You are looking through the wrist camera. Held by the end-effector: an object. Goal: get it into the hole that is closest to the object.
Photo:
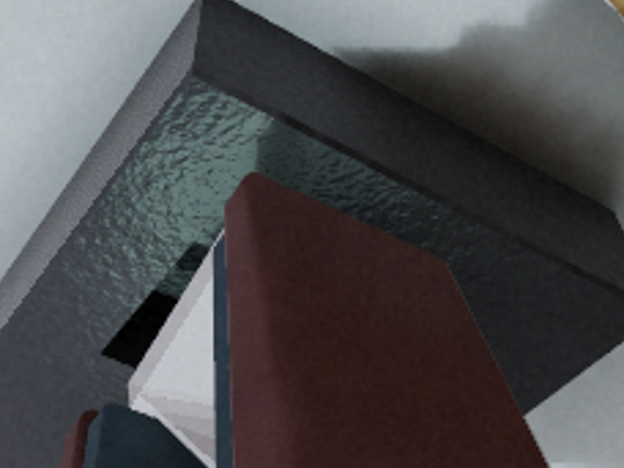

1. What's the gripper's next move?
Tilt the object's rear end 14 deg to the left and 2 deg away from the viewer, pivoting on its leading end. Turn it 4 deg clockwise, as seen from its rear end. Move the object 4 mm to the left and 11 mm away from the viewer. Then guide it straight in.

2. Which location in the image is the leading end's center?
[275, 327]

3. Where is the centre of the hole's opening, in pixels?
[232, 338]

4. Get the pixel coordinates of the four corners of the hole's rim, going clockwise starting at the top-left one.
[194, 240], [371, 322], [265, 420], [99, 354]

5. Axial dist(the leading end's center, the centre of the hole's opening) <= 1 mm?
no

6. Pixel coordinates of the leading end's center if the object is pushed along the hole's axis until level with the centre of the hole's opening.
[275, 270]

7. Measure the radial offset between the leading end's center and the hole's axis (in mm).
12 mm
